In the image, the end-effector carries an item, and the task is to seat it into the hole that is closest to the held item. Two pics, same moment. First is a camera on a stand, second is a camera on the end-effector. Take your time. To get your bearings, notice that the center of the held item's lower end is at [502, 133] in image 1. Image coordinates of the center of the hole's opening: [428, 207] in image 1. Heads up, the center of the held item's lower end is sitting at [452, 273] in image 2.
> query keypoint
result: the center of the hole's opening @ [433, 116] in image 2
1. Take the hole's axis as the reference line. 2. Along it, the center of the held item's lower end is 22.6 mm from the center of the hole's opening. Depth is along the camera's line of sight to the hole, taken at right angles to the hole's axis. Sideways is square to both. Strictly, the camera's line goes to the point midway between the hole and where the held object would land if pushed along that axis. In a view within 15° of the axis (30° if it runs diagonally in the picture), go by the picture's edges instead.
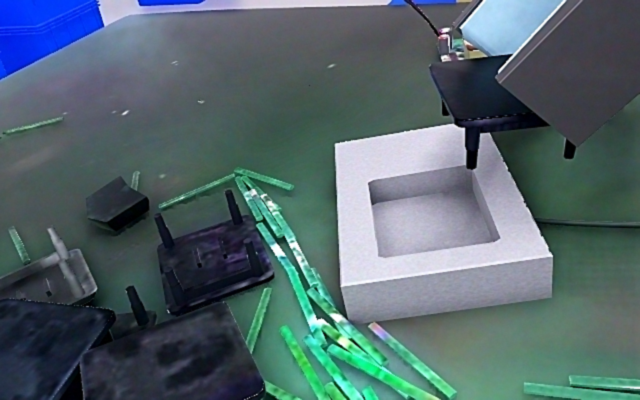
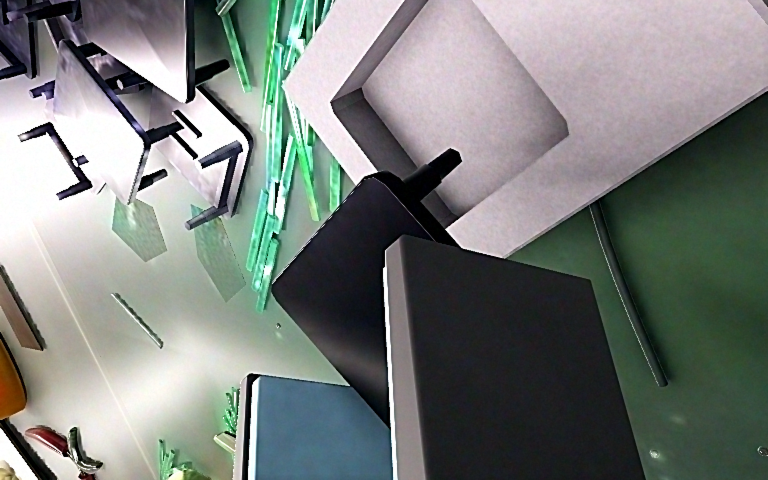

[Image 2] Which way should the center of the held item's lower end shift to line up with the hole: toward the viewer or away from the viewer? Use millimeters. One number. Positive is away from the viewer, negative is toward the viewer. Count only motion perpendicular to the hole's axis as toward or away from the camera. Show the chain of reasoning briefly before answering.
Image 2: leading end at [452, 273], hole at [433, 116]
Image 1: leading end at [502, 133], hole at [428, 207]
Let g be the gap along the axis, d the offset away from image 2's camera, and s the offset downward in image 2
s ≈ 25.8 mm
In image 2 it looks 9.9 mm out along the axis: 0.68 g + 0.73 d - 0.1 s = 9.9
In image 1 it looks 20.8 mm out along the axis: 0.82 g - 0.58 d = 20.8
Solving: g = 22.6 mm, d = -3.9 mm
Final answer: +3.9

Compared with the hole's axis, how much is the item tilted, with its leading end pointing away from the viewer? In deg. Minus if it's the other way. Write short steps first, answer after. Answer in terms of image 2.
If it were straight, the item would be seen about 49° from end-on
It's seen about 49° from end-on
Its tail end leans 49 - 49 = 0°
Final answer: 0

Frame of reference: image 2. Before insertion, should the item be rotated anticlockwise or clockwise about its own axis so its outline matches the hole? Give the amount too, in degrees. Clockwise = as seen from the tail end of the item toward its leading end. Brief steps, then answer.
Across its leading end, its midline runs from [392, 204] to [513, 341]
Matched to the hole, that would run from [393, 203] to [512, 342]
So it's rolled about 1° anticlockwise
Final answer: clockwise, 1 degree

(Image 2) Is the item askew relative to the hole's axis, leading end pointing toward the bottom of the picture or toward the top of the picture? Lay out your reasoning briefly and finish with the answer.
Leading end at [452, 273]
10 mm back along its center line: [420, 305]
If it were straight, that would be at [417, 301]
The difference has a component of 4.8 px toward the bottom of the picture
At about 6.08 px/mm, that's 4.8 / 6.08 = 0.8 mm
Its tail end leans asin(0.8 / 10) = 5° that way, so its leading end points toward the top of the picture
Final answer: up

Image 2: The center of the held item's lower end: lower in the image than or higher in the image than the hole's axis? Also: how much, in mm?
lower, 25.8 mm

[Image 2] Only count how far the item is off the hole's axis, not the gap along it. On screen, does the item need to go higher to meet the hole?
Yes
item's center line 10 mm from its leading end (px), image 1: [504, 104]
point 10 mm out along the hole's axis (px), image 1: [425, 183]
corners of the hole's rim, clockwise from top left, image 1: [367, 180], [470, 164], [502, 240], [377, 259]
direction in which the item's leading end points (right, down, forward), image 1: [0.11, 0.83, 0.55]
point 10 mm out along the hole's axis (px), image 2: [401, 134]
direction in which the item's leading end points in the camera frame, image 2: [0.59, -0.51, 0.63]
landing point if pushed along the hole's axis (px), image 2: [521, 217]
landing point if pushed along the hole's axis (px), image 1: [504, 192]
